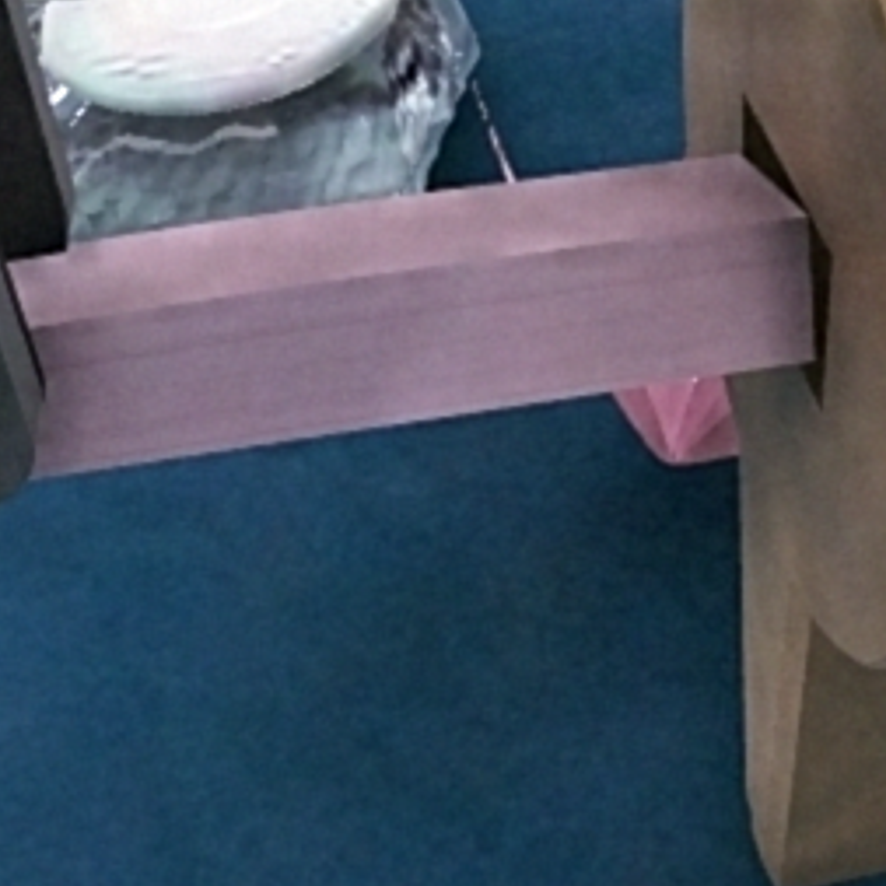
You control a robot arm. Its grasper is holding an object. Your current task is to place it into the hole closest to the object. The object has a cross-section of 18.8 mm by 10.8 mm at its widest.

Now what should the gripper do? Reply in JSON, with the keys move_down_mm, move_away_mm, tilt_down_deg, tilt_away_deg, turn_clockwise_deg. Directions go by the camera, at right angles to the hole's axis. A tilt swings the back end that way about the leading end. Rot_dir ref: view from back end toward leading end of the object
{"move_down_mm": -0.2, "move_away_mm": -0.2, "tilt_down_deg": 1, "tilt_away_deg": 0, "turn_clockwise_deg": 19}

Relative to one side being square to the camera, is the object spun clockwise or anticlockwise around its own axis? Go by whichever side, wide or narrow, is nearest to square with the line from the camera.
Clockwise
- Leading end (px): [774, 250]
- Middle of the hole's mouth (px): [781, 246]
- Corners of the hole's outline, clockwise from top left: [743, 91], [832, 256], [822, 414], [740, 239]
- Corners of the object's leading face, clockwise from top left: [738, 153], [807, 215], [814, 360], [746, 279]
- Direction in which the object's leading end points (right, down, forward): [0.98, -0.13, 0.17]
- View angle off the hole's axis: 75°
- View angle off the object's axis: 76°

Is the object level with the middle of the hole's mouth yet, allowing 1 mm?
Yes
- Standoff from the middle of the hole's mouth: 0.5 mm
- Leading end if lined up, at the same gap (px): [774, 248]
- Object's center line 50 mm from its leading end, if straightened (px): [93, 355]
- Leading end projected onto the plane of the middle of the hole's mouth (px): [780, 249]
